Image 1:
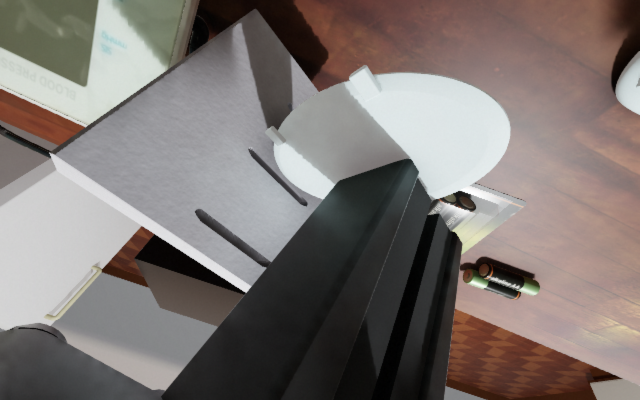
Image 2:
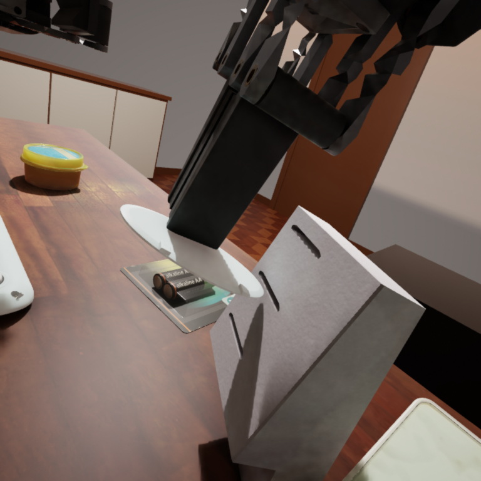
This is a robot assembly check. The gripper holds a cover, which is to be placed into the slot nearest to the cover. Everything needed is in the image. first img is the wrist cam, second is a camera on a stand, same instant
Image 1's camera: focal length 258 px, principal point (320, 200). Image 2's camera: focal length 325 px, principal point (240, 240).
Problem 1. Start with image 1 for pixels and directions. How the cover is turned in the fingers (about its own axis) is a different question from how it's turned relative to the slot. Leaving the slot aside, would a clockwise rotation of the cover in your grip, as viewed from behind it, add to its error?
No

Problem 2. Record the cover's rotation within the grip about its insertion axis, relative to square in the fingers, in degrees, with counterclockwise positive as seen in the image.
+6°

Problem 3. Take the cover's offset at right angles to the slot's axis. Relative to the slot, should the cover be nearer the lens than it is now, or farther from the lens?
Nearer

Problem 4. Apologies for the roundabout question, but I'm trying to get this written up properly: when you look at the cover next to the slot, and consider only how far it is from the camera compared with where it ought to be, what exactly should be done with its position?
Move it closer to the camera

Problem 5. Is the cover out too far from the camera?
Yes

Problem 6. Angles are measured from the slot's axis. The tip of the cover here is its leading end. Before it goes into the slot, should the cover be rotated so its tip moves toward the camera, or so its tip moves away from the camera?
It should be rotated so its tip moves toward the camera.
